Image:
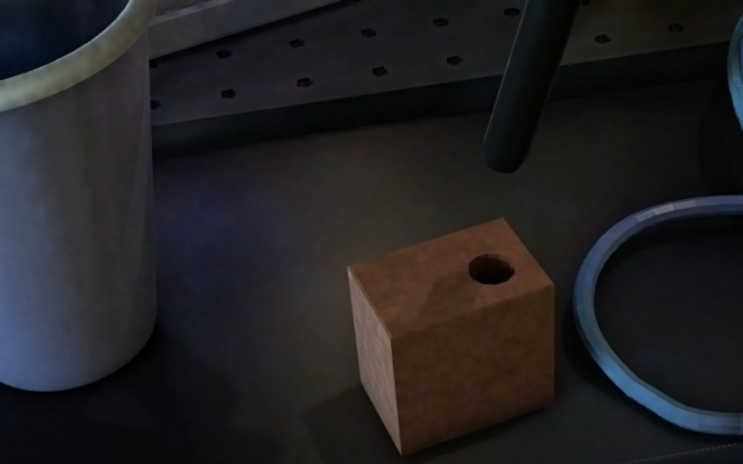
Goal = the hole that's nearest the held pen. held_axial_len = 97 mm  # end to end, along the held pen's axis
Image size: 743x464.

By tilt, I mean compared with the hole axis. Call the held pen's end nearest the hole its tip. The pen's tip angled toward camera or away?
away
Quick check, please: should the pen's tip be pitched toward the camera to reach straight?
Yes
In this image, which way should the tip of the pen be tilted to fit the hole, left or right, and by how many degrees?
Right, 15 degrees
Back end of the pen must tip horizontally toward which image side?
Left
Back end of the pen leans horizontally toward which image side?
Right
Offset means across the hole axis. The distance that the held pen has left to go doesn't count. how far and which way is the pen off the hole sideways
3.2 mm right
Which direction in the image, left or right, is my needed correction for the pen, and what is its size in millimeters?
Left, 3.2 mm
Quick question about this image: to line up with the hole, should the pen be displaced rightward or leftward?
It should be displaced leftward.
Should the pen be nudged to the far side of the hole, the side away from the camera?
No
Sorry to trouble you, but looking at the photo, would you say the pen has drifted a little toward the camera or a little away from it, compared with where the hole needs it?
away
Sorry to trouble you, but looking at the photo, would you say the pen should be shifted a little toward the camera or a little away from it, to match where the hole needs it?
toward
